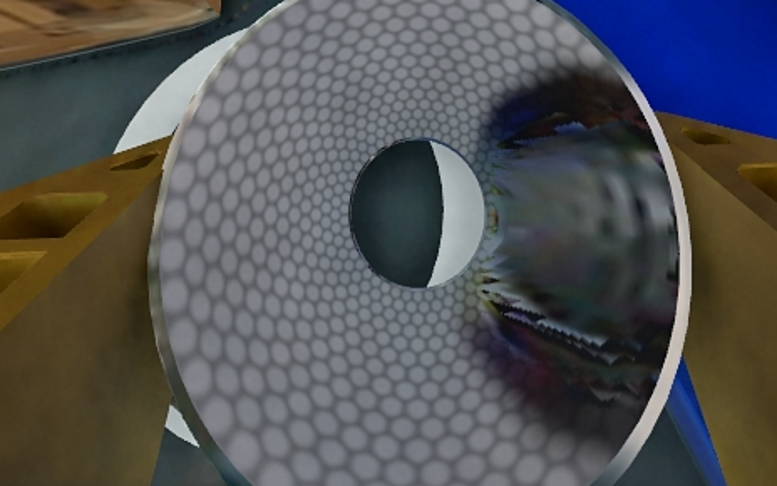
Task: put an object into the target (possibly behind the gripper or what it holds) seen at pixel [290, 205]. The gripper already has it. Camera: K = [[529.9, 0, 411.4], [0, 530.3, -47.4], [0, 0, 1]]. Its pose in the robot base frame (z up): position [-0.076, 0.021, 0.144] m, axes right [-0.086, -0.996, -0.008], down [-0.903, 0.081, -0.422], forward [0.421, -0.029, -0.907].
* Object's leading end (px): (417, 209)
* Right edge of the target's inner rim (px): (450, 205)
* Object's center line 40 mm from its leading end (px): (418, 198)
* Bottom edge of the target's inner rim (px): (272, 408)
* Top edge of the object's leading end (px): (417, 130)
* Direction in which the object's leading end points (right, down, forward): [0.01, 0.47, 0.88]
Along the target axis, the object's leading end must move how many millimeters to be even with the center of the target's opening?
Hard to tell when looking along the axis: probably 0 to 12 mm. A look from the side would help.
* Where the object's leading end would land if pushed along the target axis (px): (417, 209)
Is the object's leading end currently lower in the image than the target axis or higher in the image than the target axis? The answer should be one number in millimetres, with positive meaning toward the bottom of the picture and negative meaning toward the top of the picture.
0.7
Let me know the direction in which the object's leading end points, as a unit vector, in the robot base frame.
[-0.05, 0.00, -1.00]
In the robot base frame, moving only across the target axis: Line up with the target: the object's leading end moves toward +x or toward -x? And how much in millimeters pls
+x, 3.2 mm
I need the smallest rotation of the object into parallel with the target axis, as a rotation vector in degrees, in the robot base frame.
[0, -3, 0]
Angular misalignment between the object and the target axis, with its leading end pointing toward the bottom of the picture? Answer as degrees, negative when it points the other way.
3.1
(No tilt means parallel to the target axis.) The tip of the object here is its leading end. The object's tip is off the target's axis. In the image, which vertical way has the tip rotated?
Down
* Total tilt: 3.1°
